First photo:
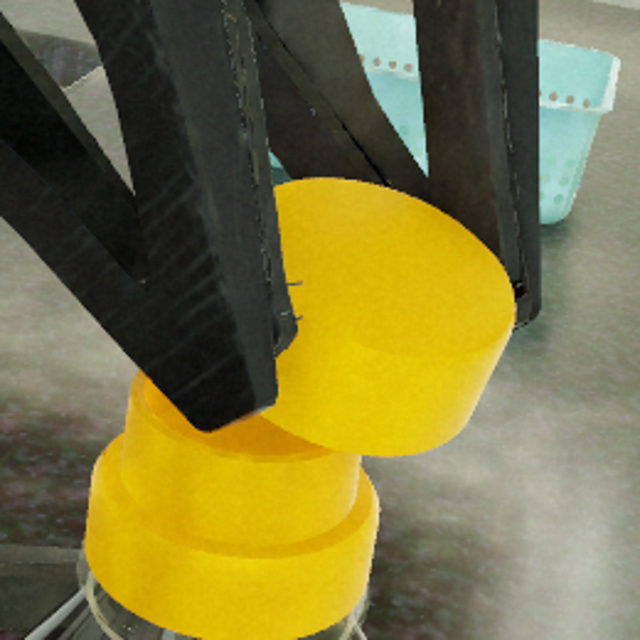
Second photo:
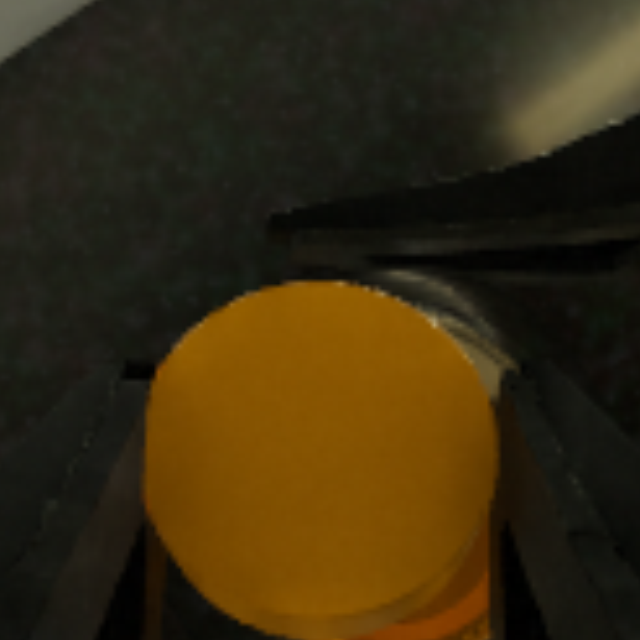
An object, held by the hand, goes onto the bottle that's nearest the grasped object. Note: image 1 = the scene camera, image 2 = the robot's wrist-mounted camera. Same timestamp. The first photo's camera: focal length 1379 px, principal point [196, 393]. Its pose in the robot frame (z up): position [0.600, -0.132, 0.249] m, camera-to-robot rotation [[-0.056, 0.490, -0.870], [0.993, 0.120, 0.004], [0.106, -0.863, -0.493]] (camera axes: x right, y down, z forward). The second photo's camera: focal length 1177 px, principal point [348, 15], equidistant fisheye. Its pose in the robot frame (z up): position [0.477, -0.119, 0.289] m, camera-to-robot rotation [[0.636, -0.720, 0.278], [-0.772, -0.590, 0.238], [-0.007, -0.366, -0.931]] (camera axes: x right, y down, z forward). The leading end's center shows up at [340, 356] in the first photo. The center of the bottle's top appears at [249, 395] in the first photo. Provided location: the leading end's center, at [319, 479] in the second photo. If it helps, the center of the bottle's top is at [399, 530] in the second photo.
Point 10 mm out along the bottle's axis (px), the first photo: [261, 309]
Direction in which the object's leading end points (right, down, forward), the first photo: [-0.24, 0.72, 0.65]
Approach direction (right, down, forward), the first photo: [-0.11, 0.86, 0.49]
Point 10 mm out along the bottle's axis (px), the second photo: [404, 538]
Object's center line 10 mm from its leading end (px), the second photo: [317, 450]
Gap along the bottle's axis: 5 mm
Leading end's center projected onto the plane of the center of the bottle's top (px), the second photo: [321, 477]
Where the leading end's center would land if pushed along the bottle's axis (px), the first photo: [332, 401]

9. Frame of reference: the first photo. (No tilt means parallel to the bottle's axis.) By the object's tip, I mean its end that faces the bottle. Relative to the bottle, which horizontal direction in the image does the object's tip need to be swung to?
Right

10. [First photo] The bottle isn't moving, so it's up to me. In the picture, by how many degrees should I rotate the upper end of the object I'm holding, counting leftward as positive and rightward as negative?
9°

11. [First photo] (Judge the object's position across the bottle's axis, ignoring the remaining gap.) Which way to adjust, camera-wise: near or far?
Near.

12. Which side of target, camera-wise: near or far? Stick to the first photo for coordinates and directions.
Far.

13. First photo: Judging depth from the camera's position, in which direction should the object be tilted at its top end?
Away from the camera's position

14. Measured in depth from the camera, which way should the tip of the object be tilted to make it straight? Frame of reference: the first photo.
Toward the camera

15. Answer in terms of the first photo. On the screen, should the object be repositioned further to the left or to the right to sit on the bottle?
It should be repositioned further to the left.
